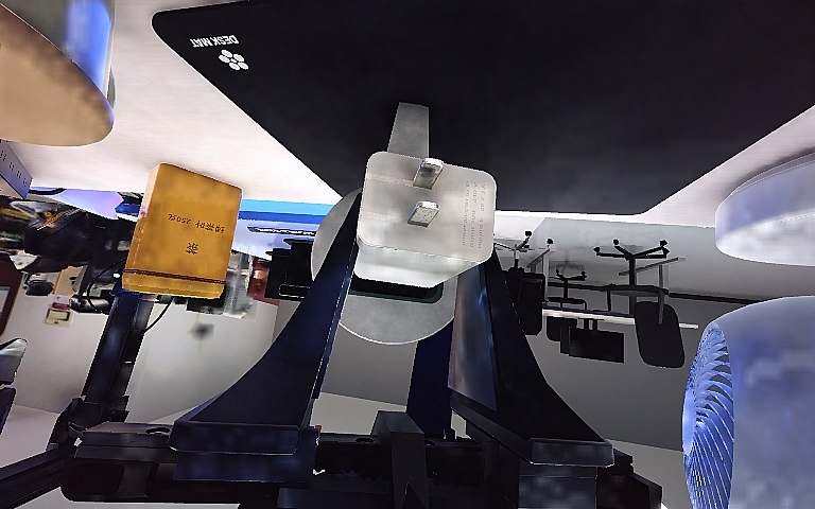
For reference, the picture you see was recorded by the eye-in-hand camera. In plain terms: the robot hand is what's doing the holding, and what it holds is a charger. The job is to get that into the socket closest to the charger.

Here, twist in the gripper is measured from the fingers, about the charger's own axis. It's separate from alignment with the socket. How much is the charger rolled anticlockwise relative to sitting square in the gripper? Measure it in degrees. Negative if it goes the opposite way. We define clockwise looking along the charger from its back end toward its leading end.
-0.1

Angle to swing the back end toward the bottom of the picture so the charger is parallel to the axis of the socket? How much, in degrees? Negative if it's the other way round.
3.7

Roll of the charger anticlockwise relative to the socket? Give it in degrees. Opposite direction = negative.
-0.7

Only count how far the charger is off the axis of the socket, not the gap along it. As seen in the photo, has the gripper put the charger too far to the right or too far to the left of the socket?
It has put it too far to the right.

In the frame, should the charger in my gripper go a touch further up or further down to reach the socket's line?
down

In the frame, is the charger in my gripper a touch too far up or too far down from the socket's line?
up

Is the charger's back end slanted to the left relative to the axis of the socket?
No

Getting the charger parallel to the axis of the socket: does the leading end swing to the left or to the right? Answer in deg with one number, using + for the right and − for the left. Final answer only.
3.4

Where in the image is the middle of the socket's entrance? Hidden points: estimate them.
(395, 259)

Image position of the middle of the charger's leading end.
(399, 252)

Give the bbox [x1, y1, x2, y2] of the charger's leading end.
[351, 216, 443, 289]

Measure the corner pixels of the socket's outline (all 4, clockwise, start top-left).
(353, 219), (444, 231), (437, 300), (343, 289)

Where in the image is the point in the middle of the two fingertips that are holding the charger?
(418, 213)

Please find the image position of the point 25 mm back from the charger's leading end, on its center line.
(408, 240)

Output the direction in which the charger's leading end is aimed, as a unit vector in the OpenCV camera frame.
[-0.17, 0.22, 0.96]

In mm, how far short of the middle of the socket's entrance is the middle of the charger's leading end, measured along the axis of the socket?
Unclear from nearly end-on: probably 0 to 11 mm. A look from the side would help.

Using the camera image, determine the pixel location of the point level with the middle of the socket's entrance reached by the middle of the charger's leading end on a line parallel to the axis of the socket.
(398, 255)

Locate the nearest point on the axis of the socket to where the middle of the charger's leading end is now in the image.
(396, 257)

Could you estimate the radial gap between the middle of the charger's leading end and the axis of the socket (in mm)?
2.8 mm
